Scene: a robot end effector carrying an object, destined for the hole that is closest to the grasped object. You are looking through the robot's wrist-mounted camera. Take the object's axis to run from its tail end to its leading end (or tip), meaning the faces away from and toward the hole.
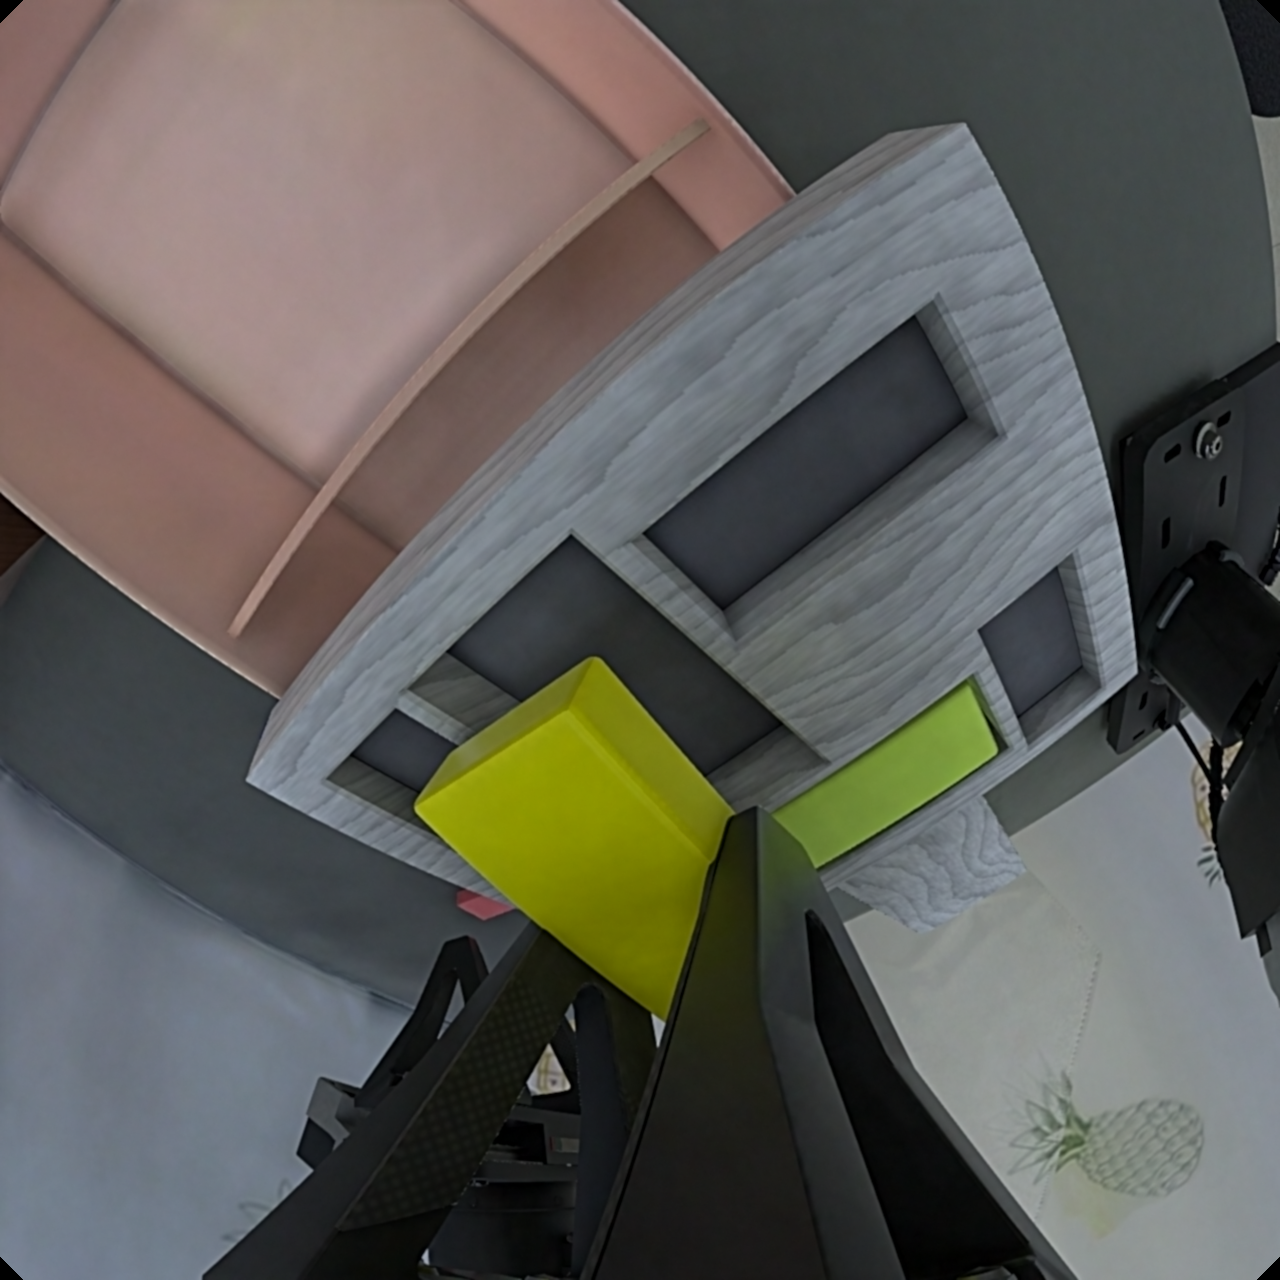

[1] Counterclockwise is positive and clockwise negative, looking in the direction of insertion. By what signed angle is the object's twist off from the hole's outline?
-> -2°
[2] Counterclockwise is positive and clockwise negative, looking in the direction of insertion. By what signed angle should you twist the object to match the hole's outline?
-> +2°
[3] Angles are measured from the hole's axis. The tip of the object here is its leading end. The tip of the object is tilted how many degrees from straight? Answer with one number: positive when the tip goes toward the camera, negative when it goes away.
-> -15°
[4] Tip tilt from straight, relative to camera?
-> 15° away from the camera.
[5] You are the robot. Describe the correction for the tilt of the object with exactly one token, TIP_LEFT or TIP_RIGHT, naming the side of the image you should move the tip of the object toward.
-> TIP_LEFT
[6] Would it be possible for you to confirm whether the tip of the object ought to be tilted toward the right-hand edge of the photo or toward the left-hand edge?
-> It ought to be tilted toward the left-hand edge.
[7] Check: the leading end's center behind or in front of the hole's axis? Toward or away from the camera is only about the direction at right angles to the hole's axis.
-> behind
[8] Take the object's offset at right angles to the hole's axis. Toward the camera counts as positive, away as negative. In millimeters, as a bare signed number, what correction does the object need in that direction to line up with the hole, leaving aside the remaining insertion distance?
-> 9.7
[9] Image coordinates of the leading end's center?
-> [655, 852]
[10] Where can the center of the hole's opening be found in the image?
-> [643, 737]
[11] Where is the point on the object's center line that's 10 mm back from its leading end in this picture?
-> [643, 904]
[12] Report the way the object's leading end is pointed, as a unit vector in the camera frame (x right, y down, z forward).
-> [0.17, -0.42, 0.89]
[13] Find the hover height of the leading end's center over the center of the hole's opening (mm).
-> 13.7
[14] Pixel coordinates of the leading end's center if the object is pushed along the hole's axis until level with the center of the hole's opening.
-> [641, 779]
